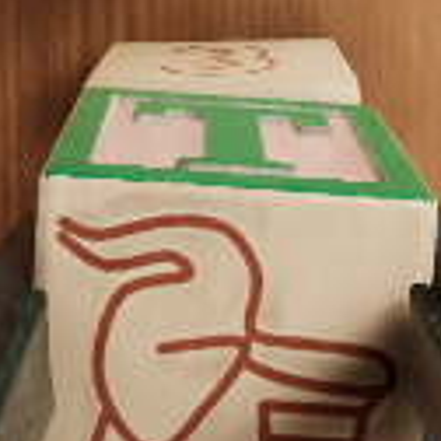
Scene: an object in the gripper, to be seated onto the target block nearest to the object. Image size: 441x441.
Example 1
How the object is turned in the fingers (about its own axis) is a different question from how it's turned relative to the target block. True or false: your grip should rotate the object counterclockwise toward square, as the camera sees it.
True
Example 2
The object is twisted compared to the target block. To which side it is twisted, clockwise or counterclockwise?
Clockwise
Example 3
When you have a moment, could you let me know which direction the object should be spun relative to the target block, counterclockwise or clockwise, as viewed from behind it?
Counterclockwise
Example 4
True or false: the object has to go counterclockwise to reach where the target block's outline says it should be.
True.
